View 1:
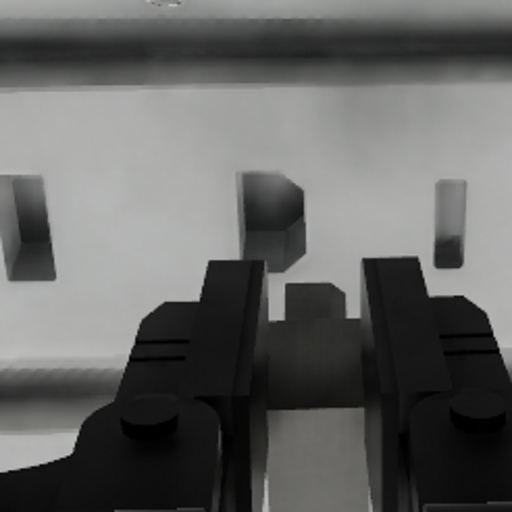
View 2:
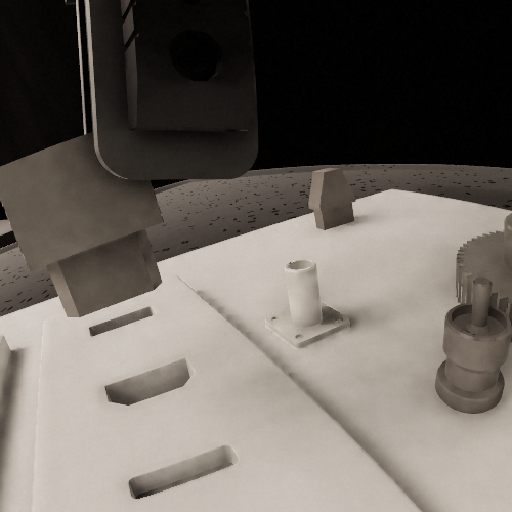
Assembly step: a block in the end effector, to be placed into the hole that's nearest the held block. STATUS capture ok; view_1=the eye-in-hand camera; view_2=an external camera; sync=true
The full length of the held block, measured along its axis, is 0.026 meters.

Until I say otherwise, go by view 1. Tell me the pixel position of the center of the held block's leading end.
(317, 330)

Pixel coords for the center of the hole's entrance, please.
(272, 223)

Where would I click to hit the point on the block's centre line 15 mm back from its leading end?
(317, 408)

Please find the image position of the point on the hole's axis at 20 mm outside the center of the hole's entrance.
(267, 307)

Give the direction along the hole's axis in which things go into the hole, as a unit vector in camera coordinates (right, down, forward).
[-0.02, -0.47, 0.88]

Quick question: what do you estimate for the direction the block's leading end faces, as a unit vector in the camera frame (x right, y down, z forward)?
[-0.03, -0.49, 0.87]

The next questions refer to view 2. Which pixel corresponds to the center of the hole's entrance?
(150, 383)

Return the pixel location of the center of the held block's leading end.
(113, 296)

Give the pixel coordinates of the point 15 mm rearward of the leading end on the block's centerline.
(82, 211)

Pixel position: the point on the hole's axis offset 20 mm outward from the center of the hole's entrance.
(122, 294)

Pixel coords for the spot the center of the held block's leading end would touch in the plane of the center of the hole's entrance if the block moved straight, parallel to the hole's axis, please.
(148, 403)

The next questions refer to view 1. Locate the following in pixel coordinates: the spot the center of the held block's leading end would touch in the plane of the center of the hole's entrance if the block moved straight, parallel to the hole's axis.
(317, 233)

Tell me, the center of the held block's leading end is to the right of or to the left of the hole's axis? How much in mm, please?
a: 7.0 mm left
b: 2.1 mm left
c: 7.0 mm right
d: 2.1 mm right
c

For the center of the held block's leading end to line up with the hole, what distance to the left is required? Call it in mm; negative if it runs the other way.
7.0

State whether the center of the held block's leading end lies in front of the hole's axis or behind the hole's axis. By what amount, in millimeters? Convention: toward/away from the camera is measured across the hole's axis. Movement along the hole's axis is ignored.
1.6 mm behind

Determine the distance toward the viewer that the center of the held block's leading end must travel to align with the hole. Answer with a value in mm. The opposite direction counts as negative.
1.6

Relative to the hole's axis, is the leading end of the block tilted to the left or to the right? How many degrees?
0 degrees

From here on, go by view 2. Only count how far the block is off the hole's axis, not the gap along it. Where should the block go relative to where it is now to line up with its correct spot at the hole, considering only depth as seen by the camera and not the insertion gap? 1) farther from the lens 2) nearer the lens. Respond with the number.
1

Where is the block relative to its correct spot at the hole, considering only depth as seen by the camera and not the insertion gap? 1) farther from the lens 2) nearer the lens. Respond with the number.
2
